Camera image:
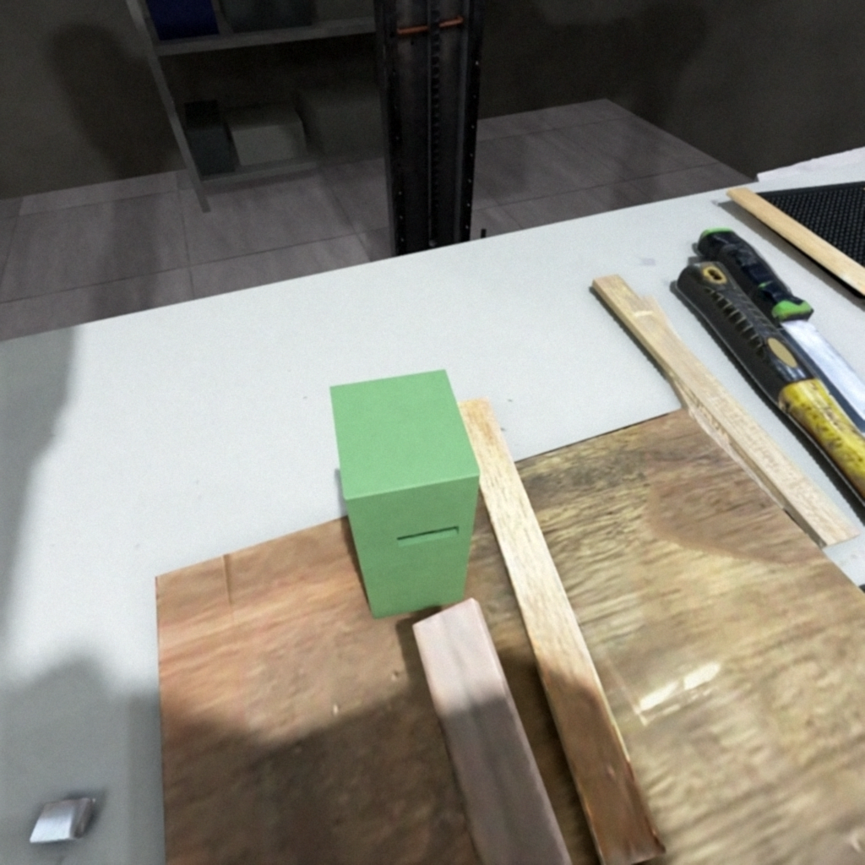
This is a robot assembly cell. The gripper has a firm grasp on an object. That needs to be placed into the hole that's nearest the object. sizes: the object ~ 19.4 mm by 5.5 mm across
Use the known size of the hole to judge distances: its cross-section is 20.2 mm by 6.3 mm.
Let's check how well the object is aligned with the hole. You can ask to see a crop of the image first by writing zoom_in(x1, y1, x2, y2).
zoom_in(210, 335, 740, 865)
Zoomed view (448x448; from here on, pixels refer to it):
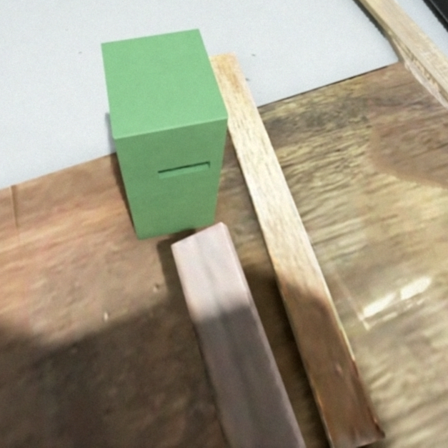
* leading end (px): (198,234)
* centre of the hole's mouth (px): (184,169)
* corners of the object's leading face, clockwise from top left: (170,244), (221,221), (226,224), (176,247)
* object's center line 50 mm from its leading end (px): (254,414)
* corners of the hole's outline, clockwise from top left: (157,171), (210,160), (209,168), (158,179)
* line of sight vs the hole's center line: 63 degrees
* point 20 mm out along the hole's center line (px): (196,220)
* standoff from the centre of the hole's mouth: 26.1 mm
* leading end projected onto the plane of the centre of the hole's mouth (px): (182,166)
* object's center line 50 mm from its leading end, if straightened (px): (242,419)

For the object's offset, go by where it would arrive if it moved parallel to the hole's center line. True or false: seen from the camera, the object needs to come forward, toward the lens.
False

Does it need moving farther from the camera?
Yes.

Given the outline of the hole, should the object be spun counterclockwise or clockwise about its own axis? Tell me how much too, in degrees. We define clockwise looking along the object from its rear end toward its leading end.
clockwise, 25 degrees

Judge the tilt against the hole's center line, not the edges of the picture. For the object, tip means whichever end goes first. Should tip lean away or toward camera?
away

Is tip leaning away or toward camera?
toward
